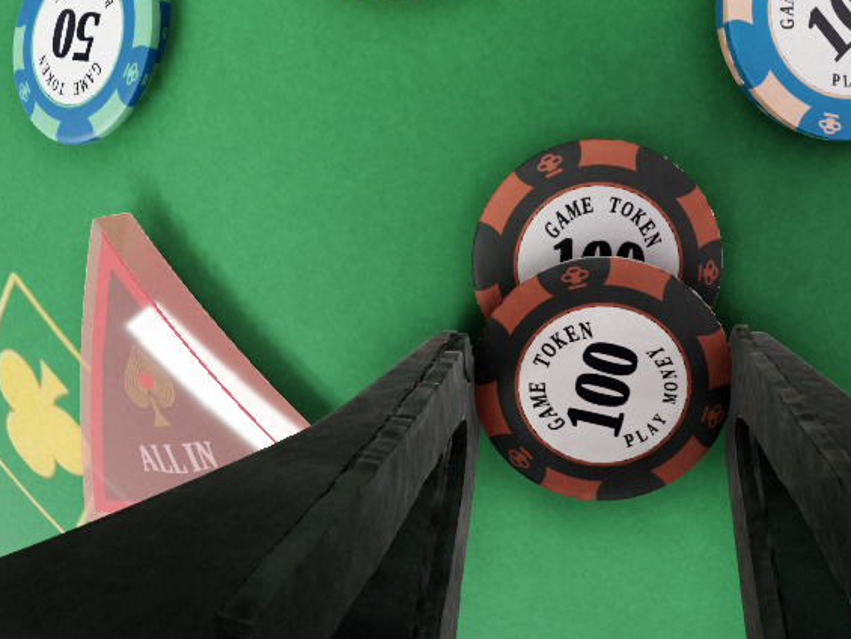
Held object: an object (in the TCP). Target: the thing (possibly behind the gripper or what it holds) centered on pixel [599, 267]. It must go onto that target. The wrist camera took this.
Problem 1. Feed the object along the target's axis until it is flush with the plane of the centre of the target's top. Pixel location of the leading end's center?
x=601, y=372
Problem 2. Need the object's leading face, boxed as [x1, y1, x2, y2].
[475, 255, 730, 493]
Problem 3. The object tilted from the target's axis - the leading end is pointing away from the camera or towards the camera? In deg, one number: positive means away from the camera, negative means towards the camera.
6
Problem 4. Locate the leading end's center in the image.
x=602, y=381
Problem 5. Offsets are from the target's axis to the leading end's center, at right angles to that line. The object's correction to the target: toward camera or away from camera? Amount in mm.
Toward camera, 17 mm.
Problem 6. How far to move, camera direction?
17 mm toward the camera.
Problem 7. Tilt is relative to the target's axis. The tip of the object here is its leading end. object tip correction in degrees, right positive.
-3
